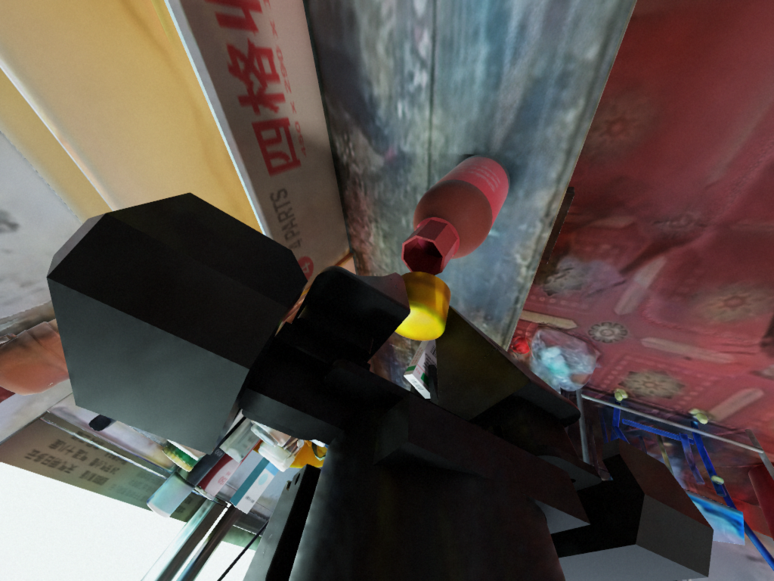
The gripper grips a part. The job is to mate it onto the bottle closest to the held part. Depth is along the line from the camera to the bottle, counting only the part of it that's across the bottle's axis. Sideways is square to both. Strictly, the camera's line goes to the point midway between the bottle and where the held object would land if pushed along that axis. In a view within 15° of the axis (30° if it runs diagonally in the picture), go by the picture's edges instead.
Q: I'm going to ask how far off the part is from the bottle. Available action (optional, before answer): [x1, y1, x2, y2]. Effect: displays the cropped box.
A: [350, 190, 510, 350]
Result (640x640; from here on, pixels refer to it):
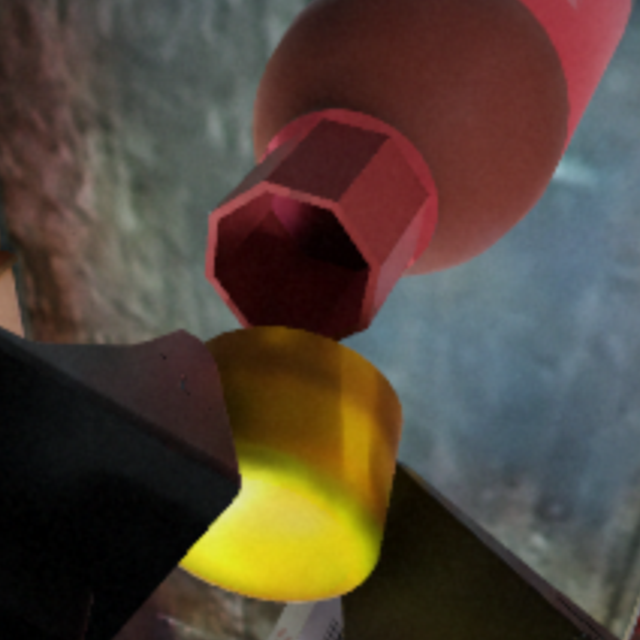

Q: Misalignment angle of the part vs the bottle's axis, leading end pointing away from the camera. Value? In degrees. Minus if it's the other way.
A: -4

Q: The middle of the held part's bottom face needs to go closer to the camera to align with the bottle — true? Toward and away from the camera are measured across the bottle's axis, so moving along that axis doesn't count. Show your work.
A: Leading end at [290, 398], bottle at [287, 271]
Gap along the axis ≈ 7.5 mm
Pushed straight on, it lands at [308, 371]
Its miss has a component of 69.7 px farther from the camera
Scale that way ≈ 5.09 px/mm
Offset = 69.7 / 5.09 = 13.7 mm
Final answer: Yes

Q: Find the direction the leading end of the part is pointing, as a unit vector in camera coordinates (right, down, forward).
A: [0.29, -0.73, 0.61]

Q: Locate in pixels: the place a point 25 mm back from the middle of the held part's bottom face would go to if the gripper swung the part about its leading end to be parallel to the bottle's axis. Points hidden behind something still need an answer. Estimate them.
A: [220, 504]
